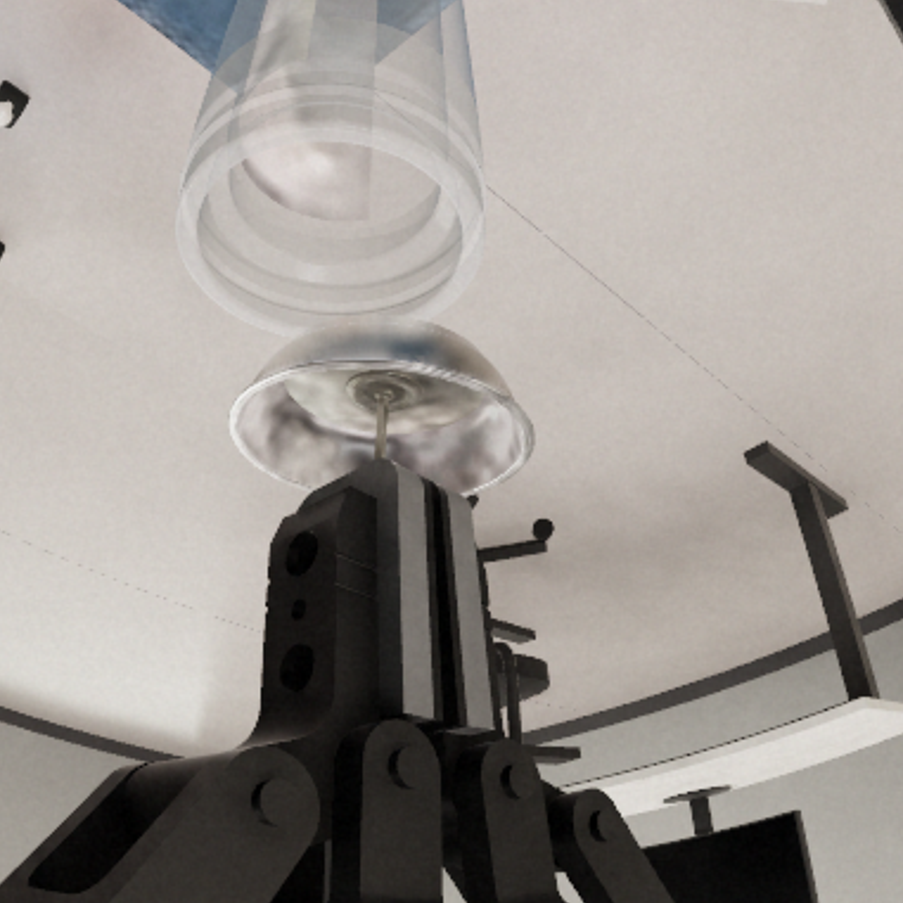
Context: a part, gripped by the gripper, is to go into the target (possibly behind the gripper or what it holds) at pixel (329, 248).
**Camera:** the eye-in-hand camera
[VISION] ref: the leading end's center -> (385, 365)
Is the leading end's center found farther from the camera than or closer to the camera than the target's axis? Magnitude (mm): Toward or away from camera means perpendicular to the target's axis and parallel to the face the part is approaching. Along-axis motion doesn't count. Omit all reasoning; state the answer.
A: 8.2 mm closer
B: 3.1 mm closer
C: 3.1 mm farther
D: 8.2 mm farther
A
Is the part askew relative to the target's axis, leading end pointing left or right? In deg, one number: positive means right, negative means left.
3.6
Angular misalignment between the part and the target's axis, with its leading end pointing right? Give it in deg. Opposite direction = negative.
3.6
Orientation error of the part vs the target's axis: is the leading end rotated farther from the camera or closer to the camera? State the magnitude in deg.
closer, 3.9°
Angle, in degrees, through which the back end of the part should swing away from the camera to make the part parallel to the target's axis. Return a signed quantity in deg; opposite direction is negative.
-3.9
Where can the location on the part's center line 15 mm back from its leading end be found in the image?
(380, 446)
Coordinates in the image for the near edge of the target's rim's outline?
(329, 142)
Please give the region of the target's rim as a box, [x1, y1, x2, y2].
[195, 143, 464, 332]
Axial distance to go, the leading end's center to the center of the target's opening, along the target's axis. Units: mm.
34.3 mm
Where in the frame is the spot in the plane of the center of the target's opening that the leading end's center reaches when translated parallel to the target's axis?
(384, 220)
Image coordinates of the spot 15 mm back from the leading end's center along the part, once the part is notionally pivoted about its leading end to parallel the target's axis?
(386, 443)
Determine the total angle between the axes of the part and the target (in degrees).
5.3°
